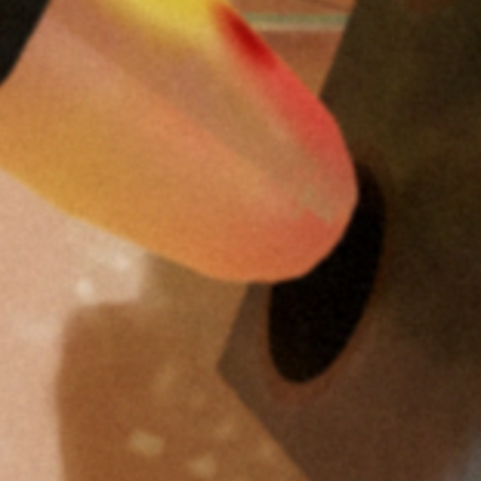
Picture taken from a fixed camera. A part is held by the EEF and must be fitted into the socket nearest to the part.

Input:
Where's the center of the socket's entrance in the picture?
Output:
[322, 270]
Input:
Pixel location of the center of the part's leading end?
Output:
[333, 238]
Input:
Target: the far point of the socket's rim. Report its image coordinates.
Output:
[280, 254]
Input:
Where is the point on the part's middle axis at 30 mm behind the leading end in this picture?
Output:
[101, 74]
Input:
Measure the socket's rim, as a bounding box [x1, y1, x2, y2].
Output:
[267, 161, 384, 384]
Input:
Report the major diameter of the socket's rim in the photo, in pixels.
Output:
231 px
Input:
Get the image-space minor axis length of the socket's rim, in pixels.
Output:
98 px
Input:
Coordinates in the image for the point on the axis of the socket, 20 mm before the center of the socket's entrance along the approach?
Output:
[153, 212]
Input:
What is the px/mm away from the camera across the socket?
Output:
4.0
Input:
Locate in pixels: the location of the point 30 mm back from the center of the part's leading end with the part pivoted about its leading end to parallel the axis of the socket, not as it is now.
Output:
[70, 146]
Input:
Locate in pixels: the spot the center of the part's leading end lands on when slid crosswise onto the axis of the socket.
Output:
[313, 267]
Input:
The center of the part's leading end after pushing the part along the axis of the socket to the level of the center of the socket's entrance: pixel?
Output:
[341, 241]
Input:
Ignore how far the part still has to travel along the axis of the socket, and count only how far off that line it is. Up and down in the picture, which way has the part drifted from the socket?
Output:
Up
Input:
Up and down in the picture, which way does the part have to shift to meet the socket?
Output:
Down
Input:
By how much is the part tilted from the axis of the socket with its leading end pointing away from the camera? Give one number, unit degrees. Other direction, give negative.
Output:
-8
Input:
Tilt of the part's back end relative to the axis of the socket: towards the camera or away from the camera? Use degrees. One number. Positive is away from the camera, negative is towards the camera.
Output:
8
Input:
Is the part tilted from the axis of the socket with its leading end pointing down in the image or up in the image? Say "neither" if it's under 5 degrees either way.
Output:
Down
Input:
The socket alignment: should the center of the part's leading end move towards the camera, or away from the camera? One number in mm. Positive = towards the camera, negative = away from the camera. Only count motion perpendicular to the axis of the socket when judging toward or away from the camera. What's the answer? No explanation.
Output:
-2.4
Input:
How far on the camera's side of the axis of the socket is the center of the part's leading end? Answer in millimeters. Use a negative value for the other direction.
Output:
2.4
